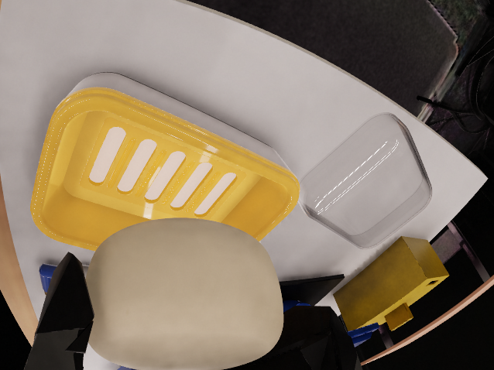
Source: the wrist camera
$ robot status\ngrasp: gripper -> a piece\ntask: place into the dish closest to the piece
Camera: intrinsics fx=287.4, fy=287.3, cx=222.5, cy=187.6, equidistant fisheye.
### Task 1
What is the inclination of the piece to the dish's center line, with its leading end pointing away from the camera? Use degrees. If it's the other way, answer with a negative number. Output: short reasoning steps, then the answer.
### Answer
Leading end at (181, 271)
30 mm back along its center line: (184, 349)
If it were straight, that would be at (193, 349)
The difference has a component of 0.4 px closer to the camera
At about 0.75 px/mm, that's 0.4 / 0.75 = 0.5 mm
Its rear end leans asin(0.5 / 30) = 1° that way, so its leading end points farther from the camera
=> 1
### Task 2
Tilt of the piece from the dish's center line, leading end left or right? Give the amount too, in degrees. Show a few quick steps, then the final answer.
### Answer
Leading end at (181, 271)
30 mm back along its center line: (184, 349)
If it were straight, that would be at (193, 349)
The difference has a component of 9.3 px left
At about 3.12 px/mm, that's 9.3 / 3.12 = 3.0 mm
Its rear end leans asin(3.0 / 30) = 6° that way, so its leading end points right
=> 6° right
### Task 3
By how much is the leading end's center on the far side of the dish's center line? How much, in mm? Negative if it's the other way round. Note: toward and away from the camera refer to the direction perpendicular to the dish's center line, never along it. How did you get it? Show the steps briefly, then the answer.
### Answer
Leading end at (181, 271), dish at (166, 214)
Gap along the axis ≈ 40.6 mm
Pushed straight in, it lands at (171, 195)
Its miss has a component of 18.5 px closer to the camera
Scale that way ≈ 1.44 px/mm
Offset = 18.5 / 1.44 = 12.8 mm
=> -12.8
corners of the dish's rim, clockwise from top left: (73, 97), (302, 194), (218, 273), (36, 231)
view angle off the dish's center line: 48°
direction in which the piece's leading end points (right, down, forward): [-0.10, -0.67, 0.73]
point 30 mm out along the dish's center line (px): (171, 266)
